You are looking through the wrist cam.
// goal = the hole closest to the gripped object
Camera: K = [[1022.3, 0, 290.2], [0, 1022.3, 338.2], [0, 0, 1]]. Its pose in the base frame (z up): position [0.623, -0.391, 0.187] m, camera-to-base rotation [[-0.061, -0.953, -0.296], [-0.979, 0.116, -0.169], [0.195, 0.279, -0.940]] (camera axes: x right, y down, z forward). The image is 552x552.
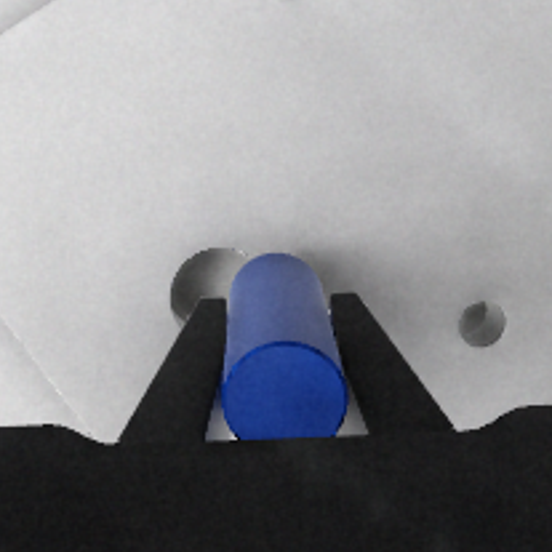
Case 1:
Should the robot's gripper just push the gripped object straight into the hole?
No. Tilt the gripped object's back end 9° right, pivoting on its leading end. Shift the gripped object 0.9 cm left and 0.1 cm down in the image. Then guide it straight in.
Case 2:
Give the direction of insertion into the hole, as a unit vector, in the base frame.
[0.00, 0.00, -1.00]
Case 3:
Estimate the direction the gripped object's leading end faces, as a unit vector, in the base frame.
[0.02, -0.16, -0.99]
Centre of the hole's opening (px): [220, 296]
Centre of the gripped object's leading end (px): [276, 297]
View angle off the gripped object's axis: 16°
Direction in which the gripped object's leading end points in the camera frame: [-0.04, -0.31, 0.95]
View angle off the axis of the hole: 16°
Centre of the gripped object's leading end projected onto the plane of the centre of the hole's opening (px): [271, 291]
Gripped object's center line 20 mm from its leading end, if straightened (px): [299, 328]
